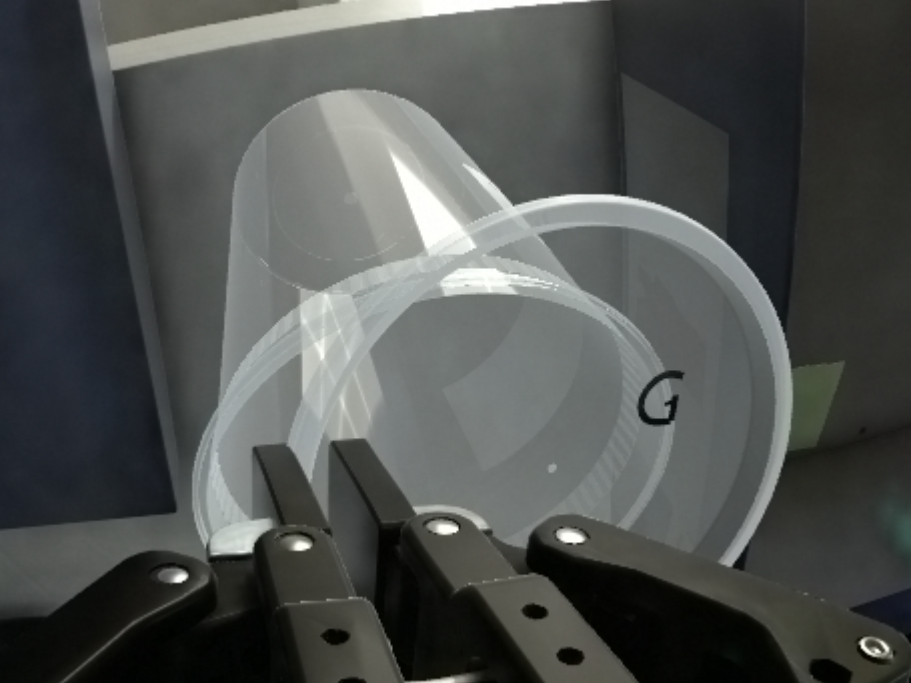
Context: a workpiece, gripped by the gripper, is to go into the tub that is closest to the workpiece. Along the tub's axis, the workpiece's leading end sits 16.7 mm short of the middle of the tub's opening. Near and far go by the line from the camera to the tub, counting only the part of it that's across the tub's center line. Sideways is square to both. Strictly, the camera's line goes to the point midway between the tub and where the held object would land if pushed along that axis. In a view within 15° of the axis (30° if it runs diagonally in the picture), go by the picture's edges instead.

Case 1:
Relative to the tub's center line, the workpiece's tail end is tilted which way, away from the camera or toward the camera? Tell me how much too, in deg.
13 degrees toward
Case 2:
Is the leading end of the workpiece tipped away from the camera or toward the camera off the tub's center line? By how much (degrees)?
13 degrees away
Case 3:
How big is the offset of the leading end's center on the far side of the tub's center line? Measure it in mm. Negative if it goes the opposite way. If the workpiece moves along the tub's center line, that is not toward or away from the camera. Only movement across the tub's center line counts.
-14
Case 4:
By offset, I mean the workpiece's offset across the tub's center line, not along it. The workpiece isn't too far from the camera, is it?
No, it isn't.
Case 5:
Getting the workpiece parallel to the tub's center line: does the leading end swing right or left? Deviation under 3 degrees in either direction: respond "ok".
Right
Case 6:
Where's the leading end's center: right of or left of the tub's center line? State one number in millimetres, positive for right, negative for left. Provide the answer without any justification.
+24
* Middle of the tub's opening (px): (442, 489)
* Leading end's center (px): (551, 467)
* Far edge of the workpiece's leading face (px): (603, 627)
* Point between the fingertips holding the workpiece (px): (306, 490)
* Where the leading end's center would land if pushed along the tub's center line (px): (528, 413)
